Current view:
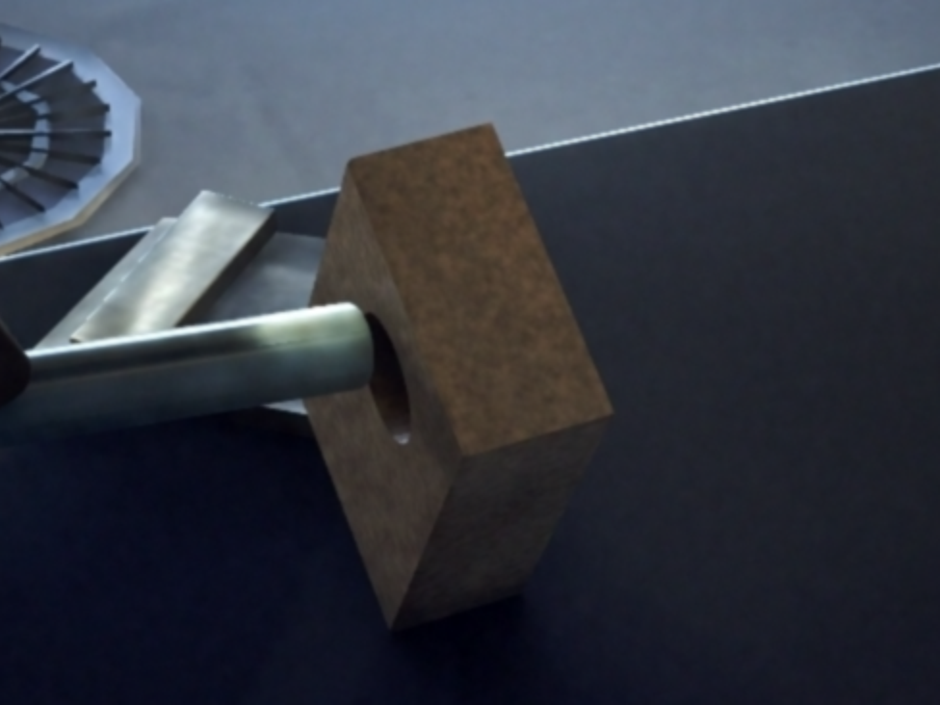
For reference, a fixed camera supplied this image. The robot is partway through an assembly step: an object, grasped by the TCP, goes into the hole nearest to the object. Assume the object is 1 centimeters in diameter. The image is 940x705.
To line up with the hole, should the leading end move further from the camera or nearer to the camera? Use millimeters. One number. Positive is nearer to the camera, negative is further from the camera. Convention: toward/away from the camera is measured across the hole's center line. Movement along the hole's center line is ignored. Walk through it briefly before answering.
Leading end at [356, 345], hole at [385, 378]
Gap along the axis ≈ 3.0 mm
Pushed straight in, it lands at [380, 338]
Its miss has a component of 6.4 px nearer to the camera
Scale that way ≈ 2.31 px/mm
Offset = 6.4 / 2.31 = 2.8 mm
Final answer: -2.8
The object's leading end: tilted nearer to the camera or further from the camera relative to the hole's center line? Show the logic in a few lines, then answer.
If it were straight, the object would be seen about 75° from end-on
It's seen about 66° from end-on
Its tail end leans 75 - 66 = 9° nearer to the camera, so its leading end points further from the camera
Final answer: further
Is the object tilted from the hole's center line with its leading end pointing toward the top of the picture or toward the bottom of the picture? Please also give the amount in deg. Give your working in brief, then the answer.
Leading end at [356, 345]
30 mm back along its center line: [109, 384]
If it were straight, that would be at [104, 415]
The difference has a component of 28.7 px toward the top of the picture
At about 9.08 px/mm, that's 28.7 / 9.08 = 3.2 mm
Its tail end leans asin(3.2 / 30) = 6° that way, so its leading end points toward the bottom of the picture
Final answer: down, 6 degrees
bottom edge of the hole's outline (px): [403, 443]
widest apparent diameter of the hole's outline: 136 px
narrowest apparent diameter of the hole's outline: 36 px
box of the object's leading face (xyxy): [337, 302, 375, 388]
